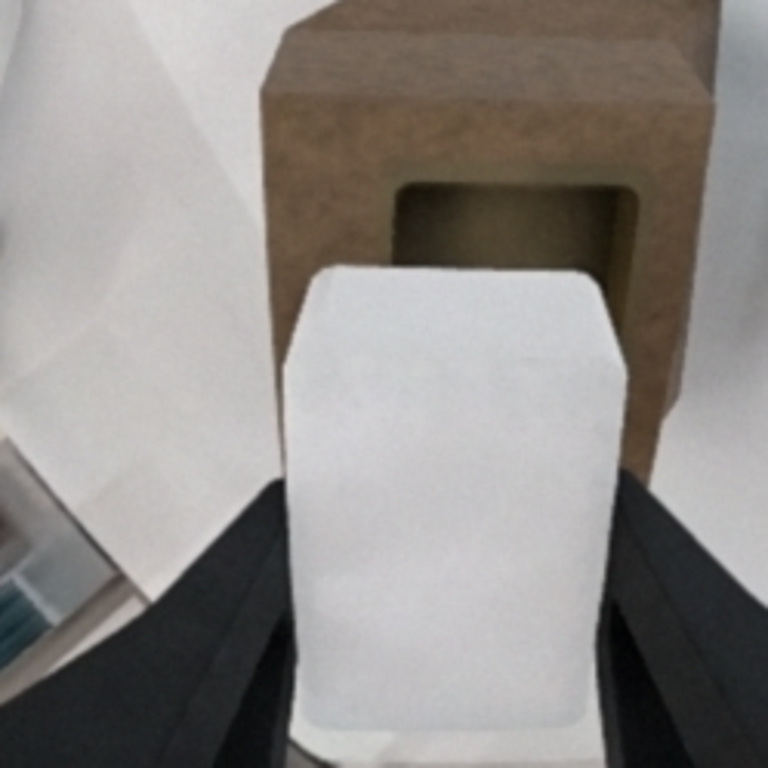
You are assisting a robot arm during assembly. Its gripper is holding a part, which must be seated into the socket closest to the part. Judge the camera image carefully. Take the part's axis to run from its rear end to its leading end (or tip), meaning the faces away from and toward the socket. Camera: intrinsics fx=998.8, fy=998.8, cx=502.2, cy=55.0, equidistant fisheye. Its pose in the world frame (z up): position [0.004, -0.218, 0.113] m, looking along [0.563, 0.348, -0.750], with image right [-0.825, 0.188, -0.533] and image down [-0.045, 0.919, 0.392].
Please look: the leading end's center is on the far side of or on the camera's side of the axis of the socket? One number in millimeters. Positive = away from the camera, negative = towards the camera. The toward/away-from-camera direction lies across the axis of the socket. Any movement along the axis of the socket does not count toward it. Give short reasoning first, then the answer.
Leading end at (445, 462), socket at (502, 346)
Gap along the axis ≈ 31.4 mm
Pushed straight in, it lands at (440, 319)
Its miss has a component of 31.4 px towards the camera
Scale that way ≈ 5.31 px/mm
Offset = 31.4 / 5.31 = 5.9 mm
So: -5.9
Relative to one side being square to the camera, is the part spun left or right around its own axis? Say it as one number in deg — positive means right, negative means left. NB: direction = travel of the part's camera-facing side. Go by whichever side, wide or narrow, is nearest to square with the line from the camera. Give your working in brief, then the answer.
Across its leading end, its midline runs from (309, 456) to (581, 462)
Square to the camera, that would run from (309, 457) to (581, 461)
So it's rolled about 1° right
So: 1
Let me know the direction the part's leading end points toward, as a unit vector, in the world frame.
[0.60, 0.16, -0.78]
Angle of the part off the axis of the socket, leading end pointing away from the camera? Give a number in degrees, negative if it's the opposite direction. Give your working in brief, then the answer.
Leading end at (445, 462)
20 mm back along its center line: (445, 563)
If it were straight, that would be at (450, 583)
The difference has a component of 18.9 px towards the camera
At about 5.83 px/mm, that's 18.9 / 5.83 = 3.2 mm
Its rear end leans asin(3.2 / 20) = 9° that way, so its leading end points away from the camera
So: 9
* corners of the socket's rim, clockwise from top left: (384, 179), (642, 185), (599, 474), (384, 475)
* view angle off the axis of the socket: 37°
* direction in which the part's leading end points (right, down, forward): [-0.05, -0.18, 0.98]
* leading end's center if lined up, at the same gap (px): (520, 489)
